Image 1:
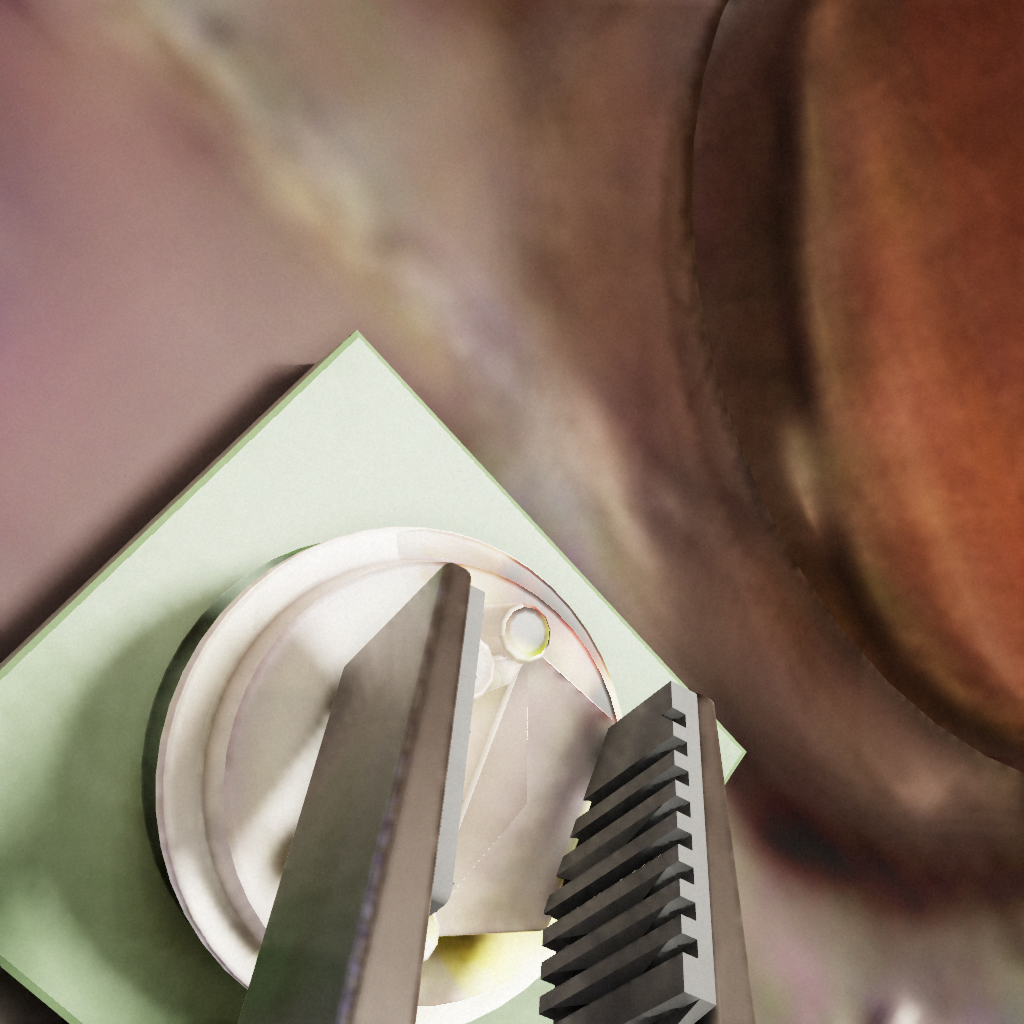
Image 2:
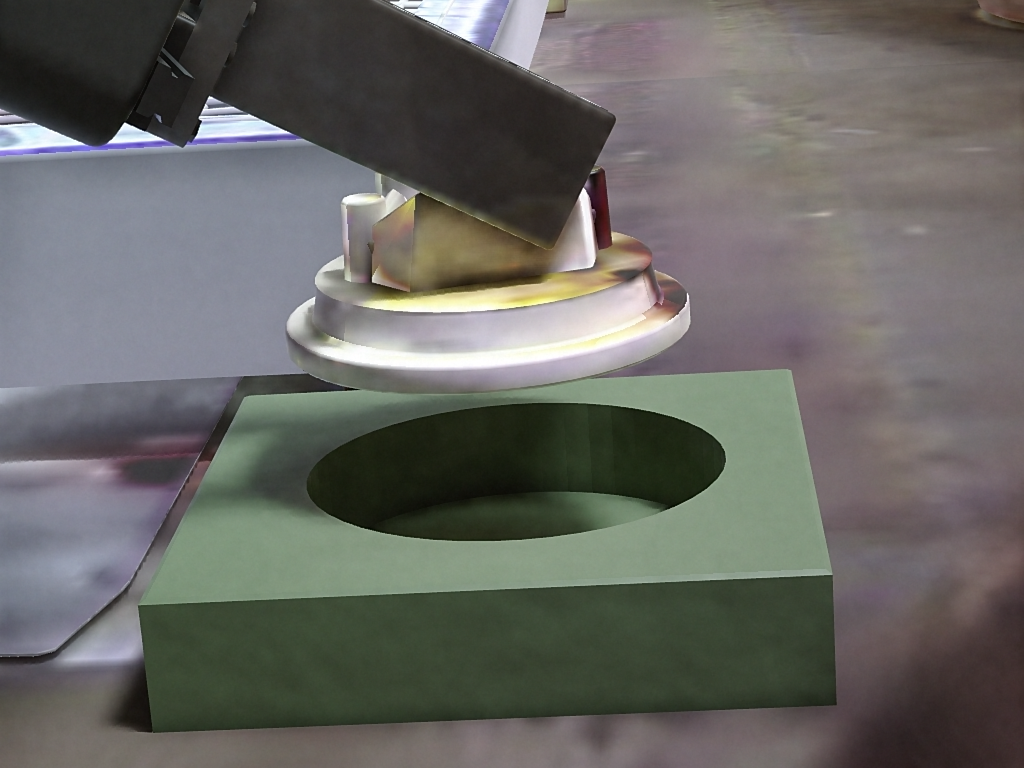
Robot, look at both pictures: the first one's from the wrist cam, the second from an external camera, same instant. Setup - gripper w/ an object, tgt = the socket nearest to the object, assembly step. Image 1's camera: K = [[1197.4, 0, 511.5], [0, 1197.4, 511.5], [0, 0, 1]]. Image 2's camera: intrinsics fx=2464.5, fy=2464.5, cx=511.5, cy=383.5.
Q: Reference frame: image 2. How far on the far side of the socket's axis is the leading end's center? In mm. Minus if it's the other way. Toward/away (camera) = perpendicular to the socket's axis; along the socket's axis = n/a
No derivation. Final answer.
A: 3
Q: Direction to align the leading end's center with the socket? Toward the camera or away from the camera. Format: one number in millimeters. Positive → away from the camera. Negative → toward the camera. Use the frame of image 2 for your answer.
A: -3
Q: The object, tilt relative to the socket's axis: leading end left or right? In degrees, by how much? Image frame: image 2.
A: 0°
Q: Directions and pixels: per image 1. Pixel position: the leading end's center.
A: [404, 772]
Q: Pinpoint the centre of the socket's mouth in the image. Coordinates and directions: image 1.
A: [374, 762]
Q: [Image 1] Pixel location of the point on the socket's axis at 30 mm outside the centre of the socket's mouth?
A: [454, 770]
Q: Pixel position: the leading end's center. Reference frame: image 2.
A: [488, 334]
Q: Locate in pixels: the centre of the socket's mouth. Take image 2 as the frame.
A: [515, 466]
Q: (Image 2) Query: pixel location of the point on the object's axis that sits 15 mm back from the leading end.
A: [482, 247]
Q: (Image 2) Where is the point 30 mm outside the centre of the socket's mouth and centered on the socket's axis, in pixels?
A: [503, 294]
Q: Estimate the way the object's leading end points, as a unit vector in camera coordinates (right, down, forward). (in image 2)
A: [0.07, 0.95, 0.29]
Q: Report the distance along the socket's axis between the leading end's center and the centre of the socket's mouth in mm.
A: 22 mm
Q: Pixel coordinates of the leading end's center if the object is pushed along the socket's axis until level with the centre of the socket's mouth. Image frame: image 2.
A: [498, 462]
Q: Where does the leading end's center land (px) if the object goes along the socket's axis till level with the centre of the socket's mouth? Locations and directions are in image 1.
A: [349, 766]
